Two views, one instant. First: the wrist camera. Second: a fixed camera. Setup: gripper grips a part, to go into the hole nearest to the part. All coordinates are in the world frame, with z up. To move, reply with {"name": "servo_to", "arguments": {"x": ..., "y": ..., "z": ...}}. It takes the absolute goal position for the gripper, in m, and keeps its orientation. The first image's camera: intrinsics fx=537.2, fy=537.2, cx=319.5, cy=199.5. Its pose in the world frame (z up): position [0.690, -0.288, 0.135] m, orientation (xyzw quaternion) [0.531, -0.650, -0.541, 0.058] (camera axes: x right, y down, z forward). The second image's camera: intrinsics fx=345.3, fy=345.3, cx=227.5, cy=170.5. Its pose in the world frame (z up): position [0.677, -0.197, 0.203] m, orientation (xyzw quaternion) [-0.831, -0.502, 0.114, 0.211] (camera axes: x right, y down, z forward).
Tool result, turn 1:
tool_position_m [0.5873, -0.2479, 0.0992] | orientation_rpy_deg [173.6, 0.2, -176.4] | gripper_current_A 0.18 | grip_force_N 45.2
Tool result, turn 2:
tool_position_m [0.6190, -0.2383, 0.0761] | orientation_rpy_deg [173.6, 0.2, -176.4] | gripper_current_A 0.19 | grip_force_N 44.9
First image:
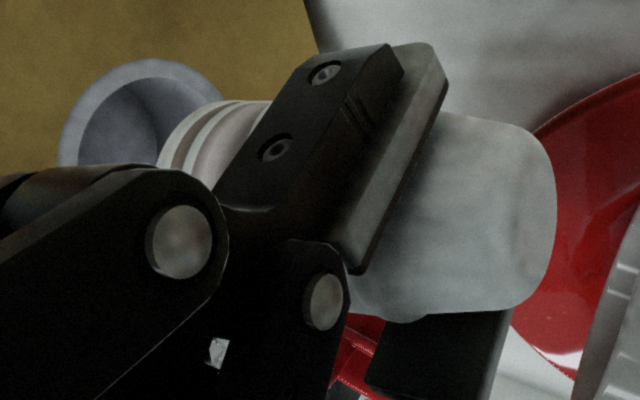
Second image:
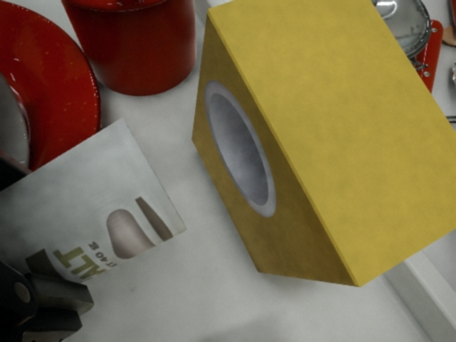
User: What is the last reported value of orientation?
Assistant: [173.6, 0.2, -176.4]
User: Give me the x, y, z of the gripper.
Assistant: [0.6190, -0.2383, 0.0761]
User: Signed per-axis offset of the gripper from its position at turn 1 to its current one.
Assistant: [0.0317, 0.0096, -0.0231]
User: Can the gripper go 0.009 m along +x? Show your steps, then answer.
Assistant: Now at [0.6190, -0.2383, 0.0761]
Move by [0.0090, 0.0000, 0.0000]
x: 0.6190 + 0.0090 = 0.6280
y: -0.2383 + 0.0000 = -0.2383
z: 0.0761 + 0.0000 = 0.0761
=> {"name": "servo_to", "arguments": {"x": 0.6280, "y": -0.2383, "z": 0.0761}}
